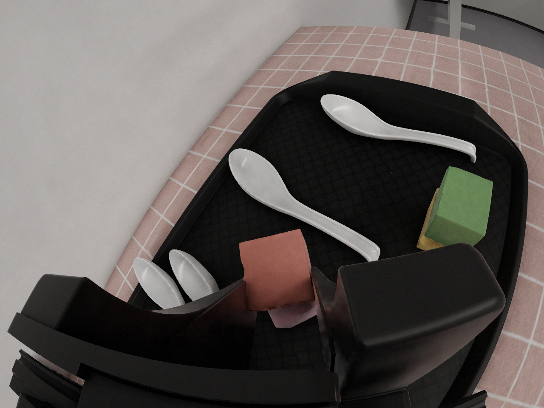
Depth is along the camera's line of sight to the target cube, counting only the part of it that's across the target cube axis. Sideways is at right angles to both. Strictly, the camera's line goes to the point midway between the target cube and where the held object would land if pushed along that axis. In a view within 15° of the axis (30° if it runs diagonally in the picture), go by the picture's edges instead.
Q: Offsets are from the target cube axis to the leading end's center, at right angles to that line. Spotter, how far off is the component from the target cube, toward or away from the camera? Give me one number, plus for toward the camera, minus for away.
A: -3.5 mm
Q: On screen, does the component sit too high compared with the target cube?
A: Yes
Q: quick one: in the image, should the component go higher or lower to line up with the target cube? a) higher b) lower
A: b
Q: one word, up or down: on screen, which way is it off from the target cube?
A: up
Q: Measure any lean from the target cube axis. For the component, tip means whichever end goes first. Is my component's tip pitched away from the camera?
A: Yes.
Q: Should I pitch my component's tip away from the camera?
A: No.
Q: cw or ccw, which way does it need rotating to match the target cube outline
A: ccw
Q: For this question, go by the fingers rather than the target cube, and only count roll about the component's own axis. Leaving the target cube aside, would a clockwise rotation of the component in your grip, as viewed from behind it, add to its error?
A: No
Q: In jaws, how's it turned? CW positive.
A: -6°
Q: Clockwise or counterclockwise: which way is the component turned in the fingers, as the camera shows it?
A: counterclockwise
